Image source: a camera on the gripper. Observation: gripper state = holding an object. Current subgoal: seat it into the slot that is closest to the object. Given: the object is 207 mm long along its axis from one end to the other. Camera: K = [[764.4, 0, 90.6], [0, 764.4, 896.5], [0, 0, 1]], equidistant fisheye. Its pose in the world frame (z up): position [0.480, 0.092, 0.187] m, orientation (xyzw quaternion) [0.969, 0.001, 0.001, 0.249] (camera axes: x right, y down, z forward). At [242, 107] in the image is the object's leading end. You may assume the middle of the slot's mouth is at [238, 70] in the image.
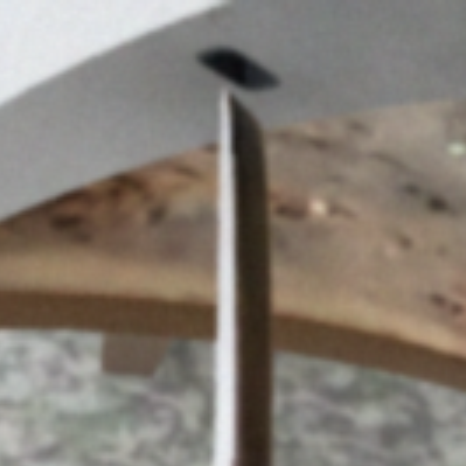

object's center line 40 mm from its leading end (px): [244, 371]
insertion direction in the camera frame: [0.00, -0.88, -0.48]
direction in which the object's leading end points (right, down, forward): [0.03, -0.94, -0.35]
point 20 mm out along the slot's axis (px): [242, 190]
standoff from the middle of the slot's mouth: 7.5 mm
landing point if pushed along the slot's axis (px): [241, 64]
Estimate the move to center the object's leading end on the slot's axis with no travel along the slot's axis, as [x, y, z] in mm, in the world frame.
[0.0, 0.0, -1.6]
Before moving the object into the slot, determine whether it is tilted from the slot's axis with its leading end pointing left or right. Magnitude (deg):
0°
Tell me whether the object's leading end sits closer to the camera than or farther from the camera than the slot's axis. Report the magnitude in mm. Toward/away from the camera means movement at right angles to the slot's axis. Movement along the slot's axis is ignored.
closer, 1.5 mm
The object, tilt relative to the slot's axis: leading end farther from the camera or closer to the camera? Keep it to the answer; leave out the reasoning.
farther
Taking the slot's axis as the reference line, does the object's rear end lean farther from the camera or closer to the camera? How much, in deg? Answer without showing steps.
closer, 9°
